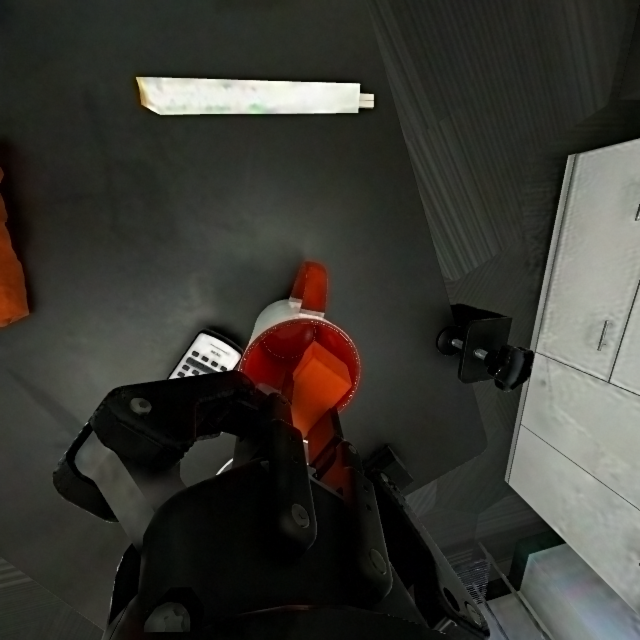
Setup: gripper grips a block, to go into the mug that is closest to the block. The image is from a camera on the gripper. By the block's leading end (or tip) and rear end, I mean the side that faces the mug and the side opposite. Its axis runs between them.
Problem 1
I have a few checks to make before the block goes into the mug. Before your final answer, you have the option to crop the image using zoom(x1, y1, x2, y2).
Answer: zoom(220, 230, 460, 470)
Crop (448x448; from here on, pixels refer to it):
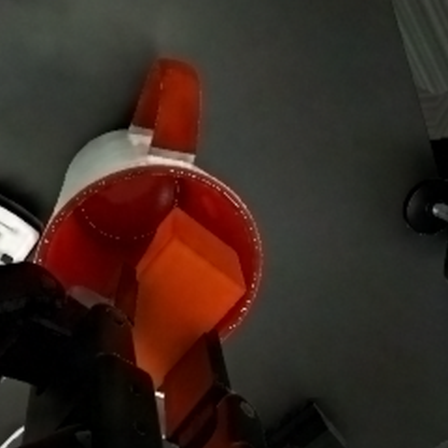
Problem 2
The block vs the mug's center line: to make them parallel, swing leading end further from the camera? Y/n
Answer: no
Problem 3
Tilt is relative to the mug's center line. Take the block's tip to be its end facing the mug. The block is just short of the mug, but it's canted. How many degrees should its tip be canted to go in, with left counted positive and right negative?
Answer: +10.6°
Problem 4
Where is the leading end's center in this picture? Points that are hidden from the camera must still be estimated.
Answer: [155, 288]
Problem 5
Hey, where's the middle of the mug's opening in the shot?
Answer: [153, 276]
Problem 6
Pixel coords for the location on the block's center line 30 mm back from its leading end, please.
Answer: [150, 332]
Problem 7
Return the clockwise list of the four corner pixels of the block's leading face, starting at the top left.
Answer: [175, 204], [238, 252], [137, 365], [75, 322]
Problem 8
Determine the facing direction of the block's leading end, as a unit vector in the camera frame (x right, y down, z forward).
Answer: [-0.01, -0.24, 0.97]
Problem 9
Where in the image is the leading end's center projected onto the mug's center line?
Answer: [156, 288]
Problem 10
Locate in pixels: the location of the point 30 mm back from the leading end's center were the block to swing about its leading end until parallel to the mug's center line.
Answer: [169, 334]
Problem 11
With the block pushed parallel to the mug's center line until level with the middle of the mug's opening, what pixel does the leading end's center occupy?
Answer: [152, 276]
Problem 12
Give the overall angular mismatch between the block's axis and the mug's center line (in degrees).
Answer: 11.6 deg
